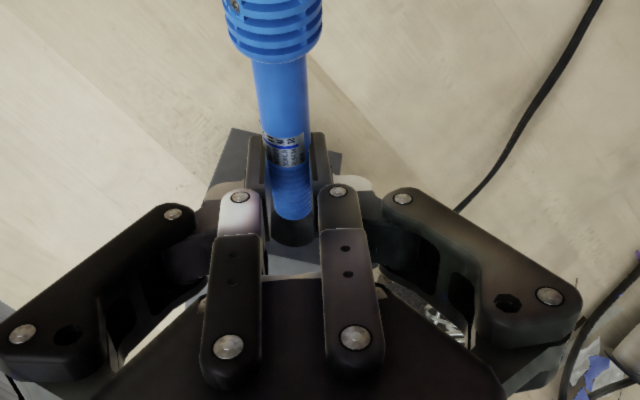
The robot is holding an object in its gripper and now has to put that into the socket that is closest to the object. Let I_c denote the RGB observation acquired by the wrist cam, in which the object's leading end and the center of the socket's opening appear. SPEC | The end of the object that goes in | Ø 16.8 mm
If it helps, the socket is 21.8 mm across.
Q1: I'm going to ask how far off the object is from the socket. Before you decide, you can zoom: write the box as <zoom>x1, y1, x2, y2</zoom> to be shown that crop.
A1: <zoom>180, 100, 390, 310</zoom>
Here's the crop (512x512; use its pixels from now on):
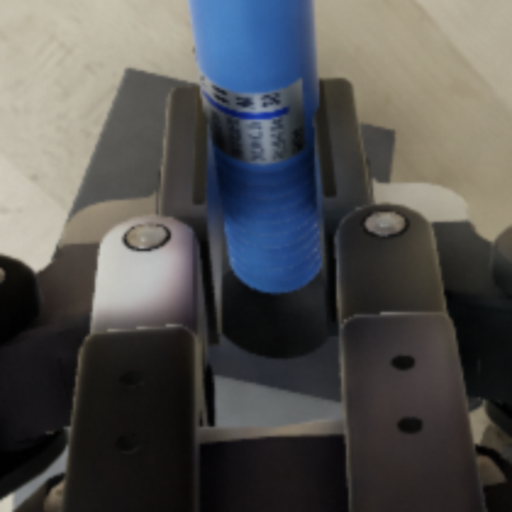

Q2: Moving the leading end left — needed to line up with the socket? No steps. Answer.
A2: No

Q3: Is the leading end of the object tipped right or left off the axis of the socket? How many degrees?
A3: Right, 11°

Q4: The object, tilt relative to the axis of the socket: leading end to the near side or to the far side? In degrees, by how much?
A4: Far side, 14°

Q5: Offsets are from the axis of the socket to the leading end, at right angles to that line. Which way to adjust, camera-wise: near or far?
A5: Near.
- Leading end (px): (277, 252)
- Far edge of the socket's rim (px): (284, 265)
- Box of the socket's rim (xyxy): [210, 262, 335, 358]
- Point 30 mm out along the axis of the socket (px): (306, 181)
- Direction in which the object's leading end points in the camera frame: [0.01, 0.54, 0.84]
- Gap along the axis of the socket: 5.6 mm
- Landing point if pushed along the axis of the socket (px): (271, 275)
